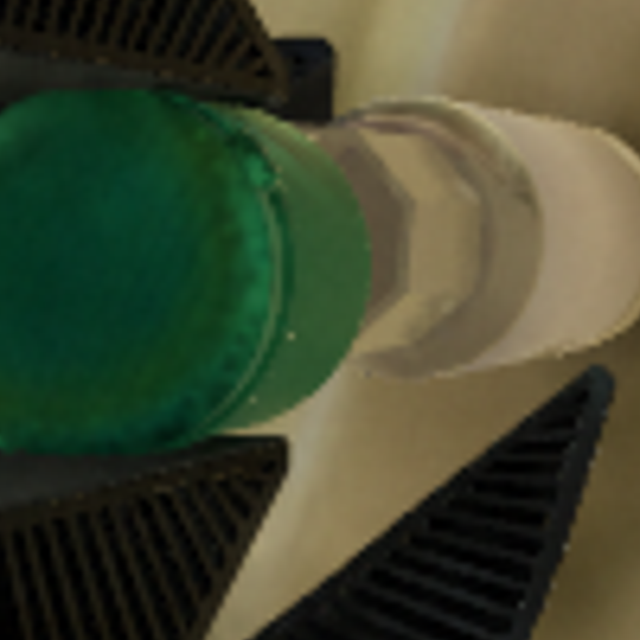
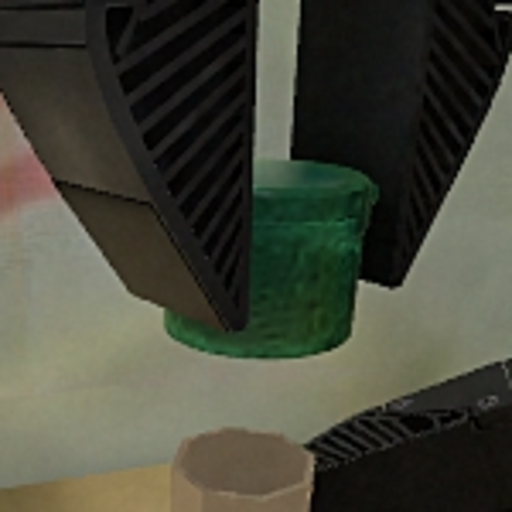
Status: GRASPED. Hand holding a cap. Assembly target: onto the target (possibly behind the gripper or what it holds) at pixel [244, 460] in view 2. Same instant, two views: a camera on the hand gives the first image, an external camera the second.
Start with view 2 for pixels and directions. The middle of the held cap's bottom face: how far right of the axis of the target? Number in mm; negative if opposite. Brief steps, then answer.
Leading end at (256, 326), target at (244, 460)
Gap along the axis ≈ 25.5 mm
Pushed straight on, it lands at (248, 450)
Its miss has a component of 2.9 px right
Scale that way ≈ 5.24 px/mm
Offset = 2.9 / 5.24 = 0.6 mm
Answer: 0.6
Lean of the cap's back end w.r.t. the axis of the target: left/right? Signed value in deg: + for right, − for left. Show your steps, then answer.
Leading end at (256, 326)
20 mm back along its center line: (262, 210)
If it were straight, that would be at (264, 211)
The difference has a component of 2.1 px left
At about 6.07 px/mm, that's 2.1 / 6.07 = 0.3 mm
Its back end leans asin(0.3 / 20) = 1° that way, so its leading end points right
Answer: -1
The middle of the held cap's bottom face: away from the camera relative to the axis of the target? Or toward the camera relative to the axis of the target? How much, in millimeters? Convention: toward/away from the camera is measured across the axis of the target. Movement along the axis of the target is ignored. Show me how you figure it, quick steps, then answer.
View 2: leading end at (256, 326), target at (244, 460)
View 1: leading end at (217, 268), target at (302, 238)
Let g be the gap along the axis, d the offset away from view 2's camera, and s the offset to the right in view 2
s ≈ 0.5 mm
In view 2 it looks 23.9 mm out along the axis: 0.86 g + 0.5 d = 23.9
In view 1 it looks 8.4 mm out along the axis: 0.42 g - 0.67 d + 0.62 s = 8.4
Solving: g = 25.5 mm, d = 3.9 mm
Answer: away, 3.9 mm
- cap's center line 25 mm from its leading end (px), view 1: (91, 272)
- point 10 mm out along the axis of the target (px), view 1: (263, 238)
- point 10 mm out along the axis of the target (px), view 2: (248, 413)
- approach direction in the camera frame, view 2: [-0.03, 0.87, 0.49]
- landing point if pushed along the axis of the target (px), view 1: (322, 265)
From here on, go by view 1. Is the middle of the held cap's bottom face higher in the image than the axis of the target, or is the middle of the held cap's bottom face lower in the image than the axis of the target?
lower
